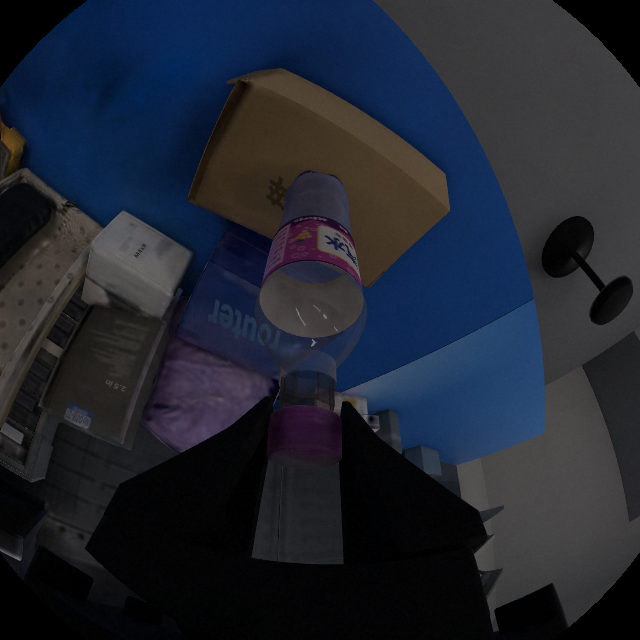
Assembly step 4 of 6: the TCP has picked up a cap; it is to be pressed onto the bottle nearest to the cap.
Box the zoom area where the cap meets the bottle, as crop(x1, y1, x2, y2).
crop(250, 390, 350, 490)
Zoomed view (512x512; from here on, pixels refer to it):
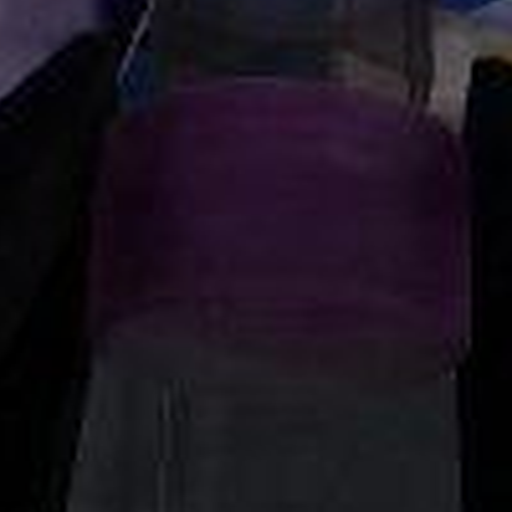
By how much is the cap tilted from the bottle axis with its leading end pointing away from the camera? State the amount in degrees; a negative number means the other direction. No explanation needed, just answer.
5
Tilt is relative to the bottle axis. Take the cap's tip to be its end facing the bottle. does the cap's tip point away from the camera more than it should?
yes
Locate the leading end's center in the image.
[284, 163]
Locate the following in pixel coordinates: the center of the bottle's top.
[290, 99]
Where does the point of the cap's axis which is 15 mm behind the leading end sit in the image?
[278, 336]
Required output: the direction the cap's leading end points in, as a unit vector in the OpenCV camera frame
[0.01, -0.68, 0.73]
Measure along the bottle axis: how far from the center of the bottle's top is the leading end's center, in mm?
6 mm
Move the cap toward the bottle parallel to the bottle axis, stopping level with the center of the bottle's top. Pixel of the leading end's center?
[286, 97]
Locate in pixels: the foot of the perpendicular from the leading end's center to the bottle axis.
[288, 165]
